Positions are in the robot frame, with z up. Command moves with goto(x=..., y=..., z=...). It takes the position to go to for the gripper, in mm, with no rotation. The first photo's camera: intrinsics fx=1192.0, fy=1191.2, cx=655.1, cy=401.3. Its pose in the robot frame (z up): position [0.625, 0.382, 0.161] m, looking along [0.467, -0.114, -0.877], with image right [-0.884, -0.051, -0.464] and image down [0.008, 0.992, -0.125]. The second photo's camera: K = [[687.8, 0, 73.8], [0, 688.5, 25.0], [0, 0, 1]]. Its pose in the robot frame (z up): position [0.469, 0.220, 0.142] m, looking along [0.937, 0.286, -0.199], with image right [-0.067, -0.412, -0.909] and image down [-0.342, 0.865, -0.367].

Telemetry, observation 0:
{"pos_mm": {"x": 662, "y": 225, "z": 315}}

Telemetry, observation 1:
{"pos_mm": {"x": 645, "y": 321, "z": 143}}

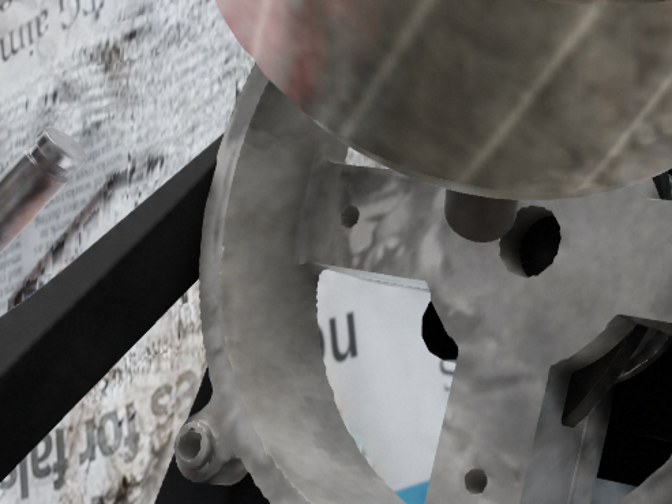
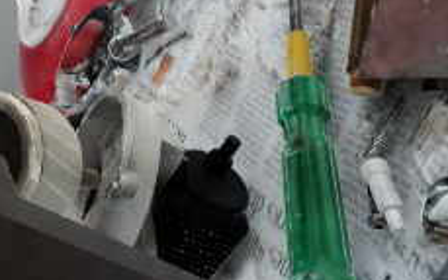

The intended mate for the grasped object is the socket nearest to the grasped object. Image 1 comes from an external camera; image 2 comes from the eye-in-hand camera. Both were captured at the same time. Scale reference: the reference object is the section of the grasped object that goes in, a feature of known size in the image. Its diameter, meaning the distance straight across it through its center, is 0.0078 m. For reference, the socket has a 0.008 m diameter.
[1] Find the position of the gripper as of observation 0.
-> {"x": 662, "y": 225, "z": 315}
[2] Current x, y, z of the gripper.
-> {"x": 645, "y": 321, "z": 143}
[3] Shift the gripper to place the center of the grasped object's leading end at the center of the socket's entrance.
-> goto(x=644, y=323, z=135)
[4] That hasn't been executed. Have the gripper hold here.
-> goto(x=645, y=321, z=143)
